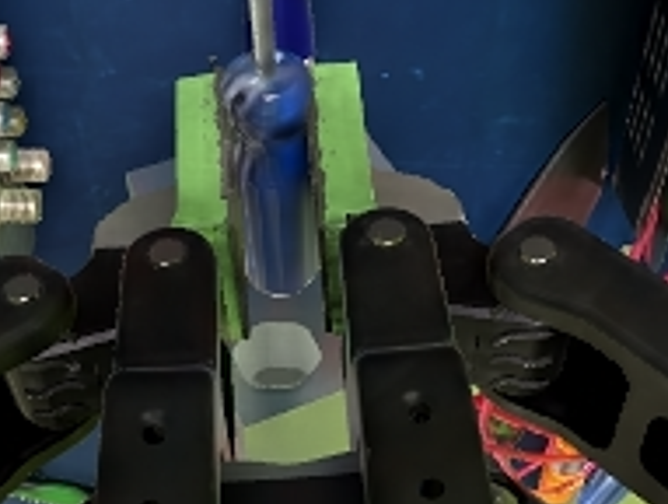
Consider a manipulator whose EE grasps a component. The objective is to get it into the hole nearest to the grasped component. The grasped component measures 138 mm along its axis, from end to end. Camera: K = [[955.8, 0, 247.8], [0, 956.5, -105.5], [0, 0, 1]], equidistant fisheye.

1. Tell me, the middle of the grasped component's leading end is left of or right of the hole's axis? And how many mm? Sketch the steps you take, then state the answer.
Leading end at (281, 269), hole at (276, 354)
Gap along the axis ≈ 32.3 mm
Pushed straight in, it lands at (286, 356)
Its miss has a component of 9.0 px right
Scale that way ≈ 4.48 px/mm
Offset = 9.0 / 4.48 = 2.0 mm
Answer: 2.0 mm right

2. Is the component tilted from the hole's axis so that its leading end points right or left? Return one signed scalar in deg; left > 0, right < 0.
-1

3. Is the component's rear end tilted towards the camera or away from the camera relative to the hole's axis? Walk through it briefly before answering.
If it were straight, the component would be seen about 39° from end-on
It's seen about 31° from end-on
Its rear end leans 39 - 31 = 8° towards the camera, so its leading end points away from the camera
Answer: towards

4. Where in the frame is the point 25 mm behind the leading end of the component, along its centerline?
(275, 200)

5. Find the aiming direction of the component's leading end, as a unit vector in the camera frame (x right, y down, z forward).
[0.06, 0.80, 0.60]

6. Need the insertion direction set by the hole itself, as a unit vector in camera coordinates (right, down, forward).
[0.06, 0.87, 0.48]

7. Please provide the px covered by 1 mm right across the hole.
4.5

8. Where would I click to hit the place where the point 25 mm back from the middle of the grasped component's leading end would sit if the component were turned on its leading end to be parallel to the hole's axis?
(276, 185)

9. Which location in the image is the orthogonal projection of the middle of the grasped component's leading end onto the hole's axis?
(271, 267)
